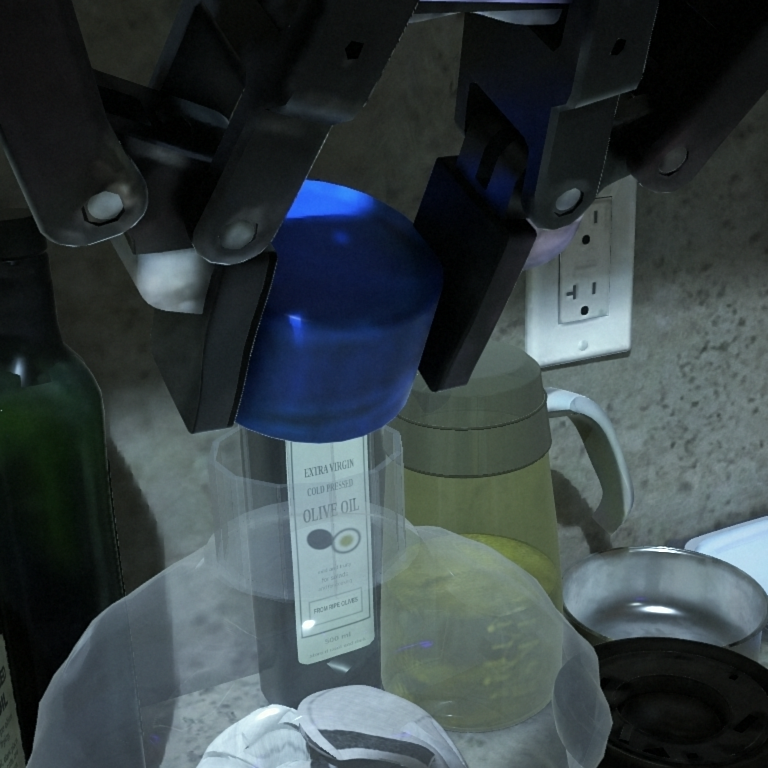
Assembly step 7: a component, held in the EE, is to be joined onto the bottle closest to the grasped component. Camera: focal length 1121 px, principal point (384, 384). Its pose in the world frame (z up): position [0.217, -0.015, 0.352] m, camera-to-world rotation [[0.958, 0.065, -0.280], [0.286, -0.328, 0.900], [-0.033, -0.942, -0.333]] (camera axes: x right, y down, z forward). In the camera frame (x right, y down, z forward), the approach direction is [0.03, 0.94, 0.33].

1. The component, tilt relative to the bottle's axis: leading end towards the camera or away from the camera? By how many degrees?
23.1° away
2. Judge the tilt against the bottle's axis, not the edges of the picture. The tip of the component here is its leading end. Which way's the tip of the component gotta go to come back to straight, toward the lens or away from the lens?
Toward
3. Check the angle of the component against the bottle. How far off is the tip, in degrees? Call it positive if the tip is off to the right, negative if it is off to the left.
-12.5°
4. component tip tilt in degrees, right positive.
-12.5
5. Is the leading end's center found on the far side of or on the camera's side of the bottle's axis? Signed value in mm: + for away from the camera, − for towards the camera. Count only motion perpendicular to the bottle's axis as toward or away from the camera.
0.2
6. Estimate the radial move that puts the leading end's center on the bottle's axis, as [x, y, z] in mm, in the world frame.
[0.7, 0.0, 0.0]
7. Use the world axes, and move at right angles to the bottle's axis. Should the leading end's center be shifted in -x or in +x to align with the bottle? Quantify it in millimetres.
0.7 mm +x
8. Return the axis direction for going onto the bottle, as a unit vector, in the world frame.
[0.00, 0.00, -1.00]
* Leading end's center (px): (297, 363)
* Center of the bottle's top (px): (306, 446)
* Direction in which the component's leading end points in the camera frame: [-0.22, 0.73, 0.64]
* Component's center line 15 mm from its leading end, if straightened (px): (292, 283)
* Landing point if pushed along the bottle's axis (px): (302, 446)
